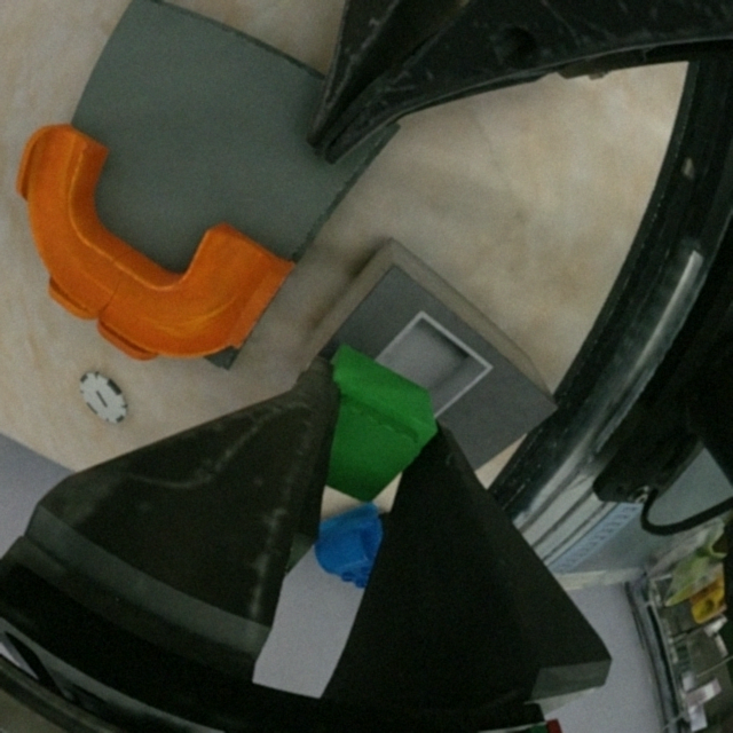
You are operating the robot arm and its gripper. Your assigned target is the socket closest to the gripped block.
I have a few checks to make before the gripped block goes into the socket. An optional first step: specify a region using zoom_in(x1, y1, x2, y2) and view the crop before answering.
zoom_in(120, 200, 530, 610)
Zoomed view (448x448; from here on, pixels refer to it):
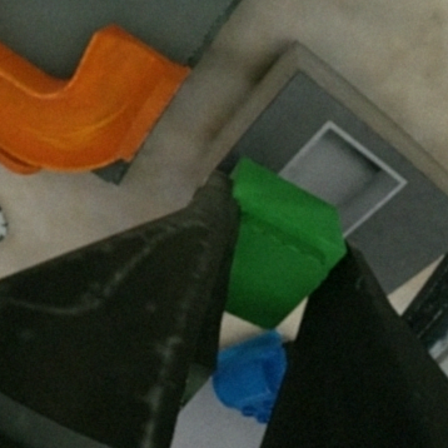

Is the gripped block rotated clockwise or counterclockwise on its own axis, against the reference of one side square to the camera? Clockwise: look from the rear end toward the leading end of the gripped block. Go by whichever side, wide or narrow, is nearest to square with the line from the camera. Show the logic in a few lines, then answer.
Across its leading end, its midline runs from (214, 198) to (304, 246)
Square to the camera, that would run from (208, 217) to (312, 229)
So it's rolled about 26° clockwise
Answer: Clockwise

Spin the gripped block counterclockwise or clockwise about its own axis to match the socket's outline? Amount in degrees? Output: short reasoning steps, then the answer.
Across its leading end, its midline runs from (214, 198) to (304, 246)
Matched to the socket, that would run from (217, 194) to (300, 250)
So it's rolled about 6° counterclockwise
Answer: 6° clockwise

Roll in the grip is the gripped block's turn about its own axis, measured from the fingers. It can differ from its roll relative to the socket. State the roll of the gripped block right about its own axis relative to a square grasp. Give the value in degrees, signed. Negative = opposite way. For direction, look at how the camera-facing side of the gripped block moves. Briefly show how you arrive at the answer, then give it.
Across its leading end, its midline runs from (214, 198) to (304, 246)
Square in the fingers, that would run from (214, 199) to (304, 246)
So it's rolled about 1° right
Answer: 1

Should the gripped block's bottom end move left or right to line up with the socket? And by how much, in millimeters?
21.0 mm right

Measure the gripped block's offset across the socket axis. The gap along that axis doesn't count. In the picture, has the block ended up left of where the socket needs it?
Yes
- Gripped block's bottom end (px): (260, 223)
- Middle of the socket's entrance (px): (331, 191)
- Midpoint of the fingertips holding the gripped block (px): (249, 262)
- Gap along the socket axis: 16.5 mm
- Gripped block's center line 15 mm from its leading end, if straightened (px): (256, 261)
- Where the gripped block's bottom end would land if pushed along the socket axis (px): (264, 190)
